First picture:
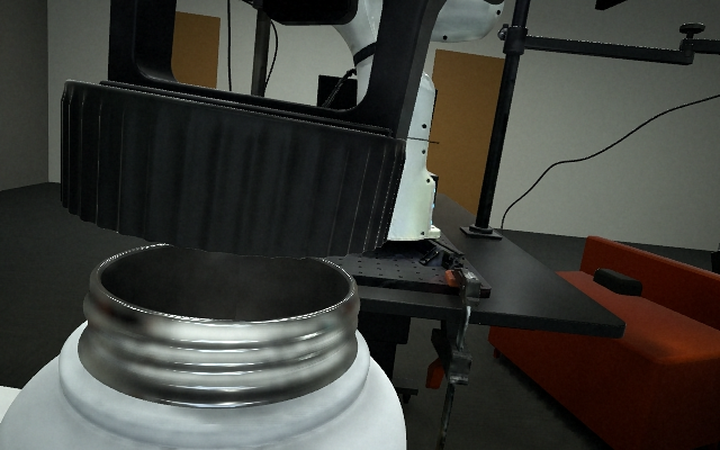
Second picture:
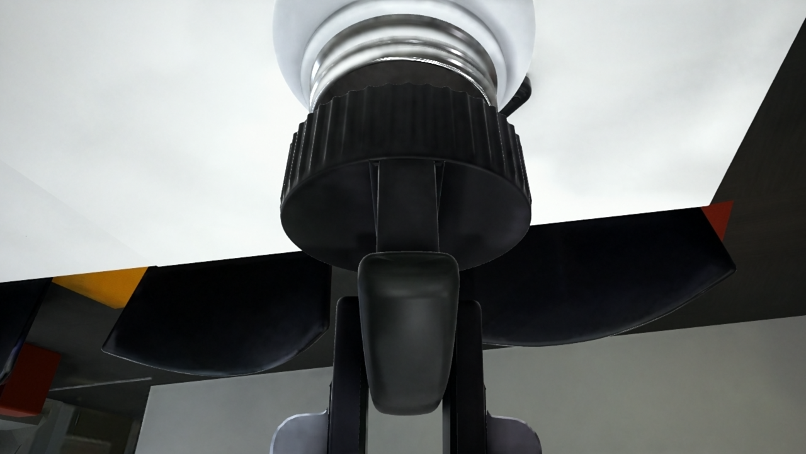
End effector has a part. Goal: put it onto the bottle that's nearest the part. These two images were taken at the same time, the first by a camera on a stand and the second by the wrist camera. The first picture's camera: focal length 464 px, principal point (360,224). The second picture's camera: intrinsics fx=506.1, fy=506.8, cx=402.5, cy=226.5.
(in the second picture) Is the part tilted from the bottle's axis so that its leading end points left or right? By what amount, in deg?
0.3° left
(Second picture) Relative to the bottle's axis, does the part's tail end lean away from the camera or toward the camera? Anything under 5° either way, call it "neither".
neither
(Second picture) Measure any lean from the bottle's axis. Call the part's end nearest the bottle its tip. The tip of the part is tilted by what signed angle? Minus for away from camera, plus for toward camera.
+2.5°
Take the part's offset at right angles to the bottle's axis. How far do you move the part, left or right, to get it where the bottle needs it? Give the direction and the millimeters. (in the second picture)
1.0 mm left
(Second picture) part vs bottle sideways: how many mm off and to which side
1.0 mm, right
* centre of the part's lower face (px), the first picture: (239,212)
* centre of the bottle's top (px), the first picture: (233,271)
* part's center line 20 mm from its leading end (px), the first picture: (250,123)
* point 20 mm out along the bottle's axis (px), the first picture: (240,184)
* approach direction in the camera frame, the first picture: [-0.13, 0.97, 0.19]
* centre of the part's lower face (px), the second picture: (405,163)
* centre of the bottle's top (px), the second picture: (402,130)
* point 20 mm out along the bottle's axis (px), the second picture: (402,182)
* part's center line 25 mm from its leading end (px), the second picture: (405,238)
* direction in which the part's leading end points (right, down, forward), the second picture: [0.00, -0.88, 0.47]
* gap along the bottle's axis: 13.5 mm
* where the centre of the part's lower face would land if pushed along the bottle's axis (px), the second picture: (405,129)
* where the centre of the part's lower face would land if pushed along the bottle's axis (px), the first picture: (234,269)
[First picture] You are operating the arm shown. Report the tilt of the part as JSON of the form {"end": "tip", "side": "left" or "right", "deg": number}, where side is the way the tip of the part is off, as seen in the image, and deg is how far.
{"end": "tip", "side": "left", "deg": 2.3}
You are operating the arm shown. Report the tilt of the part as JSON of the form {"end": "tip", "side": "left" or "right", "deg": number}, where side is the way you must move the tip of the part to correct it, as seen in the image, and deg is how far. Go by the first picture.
{"end": "tip", "side": "right", "deg": 2.3}
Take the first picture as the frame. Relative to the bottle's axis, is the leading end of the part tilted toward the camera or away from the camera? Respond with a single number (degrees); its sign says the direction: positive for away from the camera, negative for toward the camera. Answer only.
1.0
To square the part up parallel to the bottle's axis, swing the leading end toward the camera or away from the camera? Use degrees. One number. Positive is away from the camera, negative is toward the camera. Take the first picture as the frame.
-1.0
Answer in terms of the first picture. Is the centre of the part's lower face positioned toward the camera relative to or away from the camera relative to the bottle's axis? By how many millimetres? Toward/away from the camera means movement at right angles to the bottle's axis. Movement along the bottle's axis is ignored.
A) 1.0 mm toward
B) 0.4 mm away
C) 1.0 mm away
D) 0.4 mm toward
C
